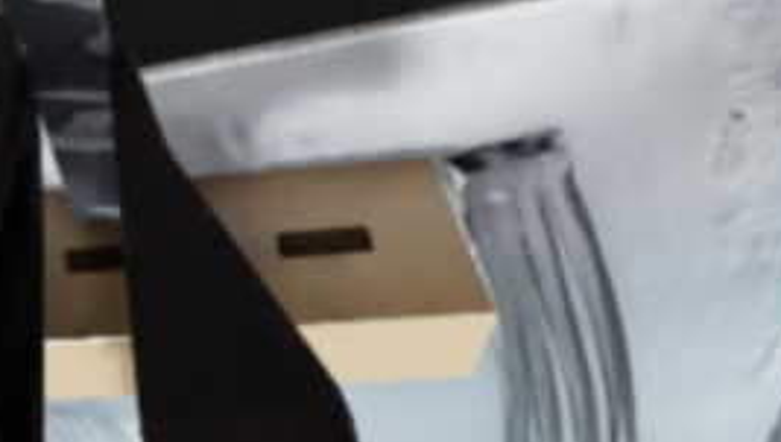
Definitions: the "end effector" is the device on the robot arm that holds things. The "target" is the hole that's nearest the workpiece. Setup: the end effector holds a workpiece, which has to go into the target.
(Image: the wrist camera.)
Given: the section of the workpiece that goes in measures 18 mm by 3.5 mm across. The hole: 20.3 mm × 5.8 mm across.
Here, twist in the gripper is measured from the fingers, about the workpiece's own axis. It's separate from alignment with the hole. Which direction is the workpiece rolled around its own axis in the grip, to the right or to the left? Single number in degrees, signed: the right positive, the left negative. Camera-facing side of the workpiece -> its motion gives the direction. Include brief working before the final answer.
Across its leading end, its midline runs from (74,213) to (149,216)
Square in the fingers, that would run from (74,218) to (149,210)
So it's rolled about 9° to the left
Answer: -9

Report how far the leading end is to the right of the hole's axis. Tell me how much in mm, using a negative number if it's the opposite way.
3.1

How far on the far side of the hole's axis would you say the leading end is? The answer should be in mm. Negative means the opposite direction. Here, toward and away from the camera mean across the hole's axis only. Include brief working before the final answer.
Leading end at (111,214), hole at (109,258)
Gap along the axis ≈ 0.8 mm
Pushed straight in, it lands at (111,216)
Its miss has a component of 39.4 px further from the camera
Scale that way ≈ 4.14 px/mm
Offset = 39.4 / 4.14 = 9.5 mm
Answer: 9.5

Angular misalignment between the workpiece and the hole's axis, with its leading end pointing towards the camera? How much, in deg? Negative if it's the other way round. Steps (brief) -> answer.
Leading end at (111,214)
50 mm back along its center line: (74,81)
If it were straight, that would be at (77,80)
The difference has a component of 0.2 px further from the camera
At about 4.02 px/mm, that's 0.2 / 4.02 = 0.0 mm
Its back end leans asin(0.0 / 50) = 0° that way
Answer: 0

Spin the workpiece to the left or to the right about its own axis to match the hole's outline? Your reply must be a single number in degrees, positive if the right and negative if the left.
8

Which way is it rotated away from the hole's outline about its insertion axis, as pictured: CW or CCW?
CW

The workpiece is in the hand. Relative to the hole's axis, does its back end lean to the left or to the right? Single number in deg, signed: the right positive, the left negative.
-1

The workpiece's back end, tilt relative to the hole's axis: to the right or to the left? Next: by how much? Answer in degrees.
left, 1°

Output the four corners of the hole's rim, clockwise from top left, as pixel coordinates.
(65,249), (152,242), (154,267), (64,274)

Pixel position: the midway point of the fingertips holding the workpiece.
(72,69)

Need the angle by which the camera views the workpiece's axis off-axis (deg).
30°

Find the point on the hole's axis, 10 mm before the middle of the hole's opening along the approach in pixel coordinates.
(102,236)

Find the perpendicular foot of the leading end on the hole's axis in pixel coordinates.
(108,256)
